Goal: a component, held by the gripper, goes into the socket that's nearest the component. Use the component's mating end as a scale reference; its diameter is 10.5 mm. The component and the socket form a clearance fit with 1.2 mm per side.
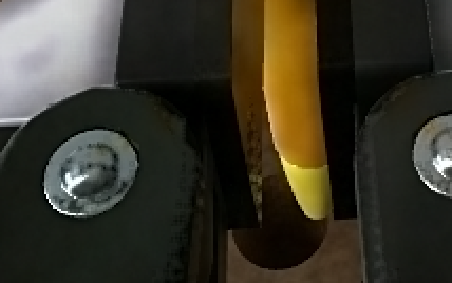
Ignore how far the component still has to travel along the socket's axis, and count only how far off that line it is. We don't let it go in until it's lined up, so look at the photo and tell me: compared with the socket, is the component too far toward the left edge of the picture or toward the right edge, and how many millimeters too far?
Toward the right edge, 5.2 mm
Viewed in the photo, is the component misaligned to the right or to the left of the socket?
Right
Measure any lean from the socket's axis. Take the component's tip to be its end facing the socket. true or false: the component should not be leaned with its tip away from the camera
false
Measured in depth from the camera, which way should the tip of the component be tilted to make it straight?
Away from the camera
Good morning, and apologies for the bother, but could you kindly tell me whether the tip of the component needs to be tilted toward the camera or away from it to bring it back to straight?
Away
